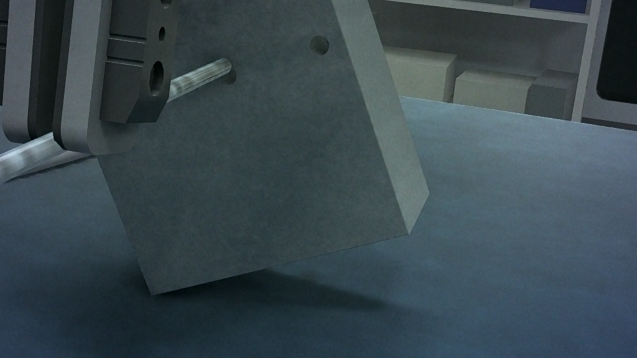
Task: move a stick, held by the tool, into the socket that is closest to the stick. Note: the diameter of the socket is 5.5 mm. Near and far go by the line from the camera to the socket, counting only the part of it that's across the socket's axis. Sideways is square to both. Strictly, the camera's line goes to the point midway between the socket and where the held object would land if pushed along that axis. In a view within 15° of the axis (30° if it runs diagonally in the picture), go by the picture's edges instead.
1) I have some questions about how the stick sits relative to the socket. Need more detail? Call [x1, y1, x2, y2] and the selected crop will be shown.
[180, 10, 280, 110]
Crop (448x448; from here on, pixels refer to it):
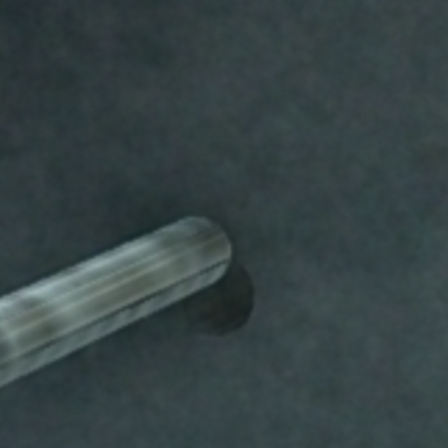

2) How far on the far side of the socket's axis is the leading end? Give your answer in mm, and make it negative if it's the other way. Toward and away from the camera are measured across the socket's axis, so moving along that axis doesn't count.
-1.9

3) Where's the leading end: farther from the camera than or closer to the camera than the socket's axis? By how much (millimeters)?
closer, 1.9 mm

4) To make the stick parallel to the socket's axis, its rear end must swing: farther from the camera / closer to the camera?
farther

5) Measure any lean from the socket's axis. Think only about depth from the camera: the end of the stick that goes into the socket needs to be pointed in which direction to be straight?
Toward the camera

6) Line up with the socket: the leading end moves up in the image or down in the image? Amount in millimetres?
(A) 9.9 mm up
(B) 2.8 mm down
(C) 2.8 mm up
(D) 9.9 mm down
B

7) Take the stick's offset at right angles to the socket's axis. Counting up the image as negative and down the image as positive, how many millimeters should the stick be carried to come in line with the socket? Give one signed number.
+2.8 mm
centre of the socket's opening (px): [213, 293]
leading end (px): [203, 248]
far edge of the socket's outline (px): [177, 310]
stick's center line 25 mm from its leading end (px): [58, 315]
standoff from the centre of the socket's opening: 2.8 mm
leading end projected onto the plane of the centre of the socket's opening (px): [219, 241]
